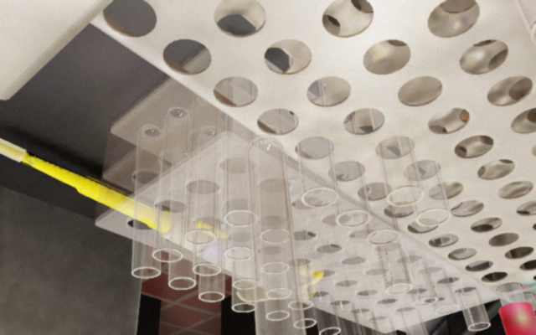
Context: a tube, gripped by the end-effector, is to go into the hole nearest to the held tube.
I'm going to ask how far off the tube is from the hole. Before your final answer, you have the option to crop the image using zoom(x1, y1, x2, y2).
zoom(150, 10, 380, 240)
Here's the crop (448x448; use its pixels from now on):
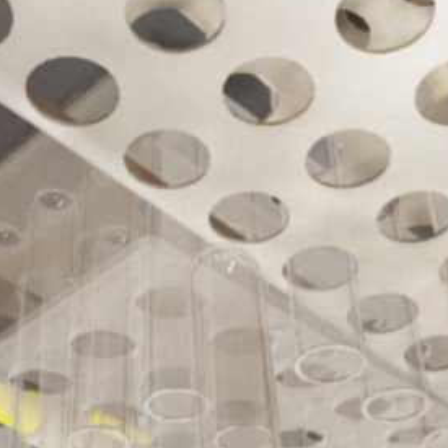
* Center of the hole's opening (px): [249, 218]
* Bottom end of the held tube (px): [220, 251]
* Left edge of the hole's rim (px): [208, 220]
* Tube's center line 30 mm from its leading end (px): [236, 427]
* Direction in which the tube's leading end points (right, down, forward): [-0.08, -0.81, 0.58]
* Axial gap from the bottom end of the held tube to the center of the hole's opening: 8.9 mm
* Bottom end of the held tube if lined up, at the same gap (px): [251, 263]
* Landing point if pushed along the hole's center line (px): [218, 207]
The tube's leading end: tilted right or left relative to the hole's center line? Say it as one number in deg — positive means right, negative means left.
-2
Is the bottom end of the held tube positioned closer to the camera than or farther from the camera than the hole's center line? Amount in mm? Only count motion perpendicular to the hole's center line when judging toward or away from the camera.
Closer, 3.2 mm
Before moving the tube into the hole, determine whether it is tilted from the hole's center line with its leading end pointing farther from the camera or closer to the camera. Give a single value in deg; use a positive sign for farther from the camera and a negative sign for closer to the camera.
0
